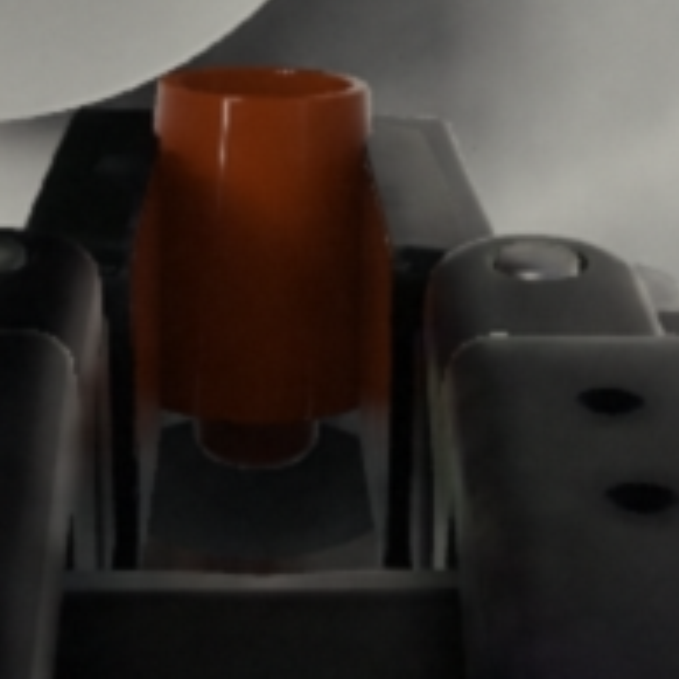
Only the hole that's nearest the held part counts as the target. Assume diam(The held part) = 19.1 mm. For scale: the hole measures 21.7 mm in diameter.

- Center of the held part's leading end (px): (255, 453)
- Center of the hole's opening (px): (255, 481)
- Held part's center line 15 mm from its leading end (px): (260, 261)
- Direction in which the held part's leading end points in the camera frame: [-0.04, 0.97, 0.22]
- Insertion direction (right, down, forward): [-0.07, 0.92, 0.39]
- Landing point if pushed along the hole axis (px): (255, 470)
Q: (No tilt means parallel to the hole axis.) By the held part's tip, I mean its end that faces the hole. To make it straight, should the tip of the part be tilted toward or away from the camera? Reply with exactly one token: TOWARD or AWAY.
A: AWAY
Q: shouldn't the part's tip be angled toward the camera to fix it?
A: no
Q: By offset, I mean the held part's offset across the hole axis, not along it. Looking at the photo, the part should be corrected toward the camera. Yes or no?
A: Yes
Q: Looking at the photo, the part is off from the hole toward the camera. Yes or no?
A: No
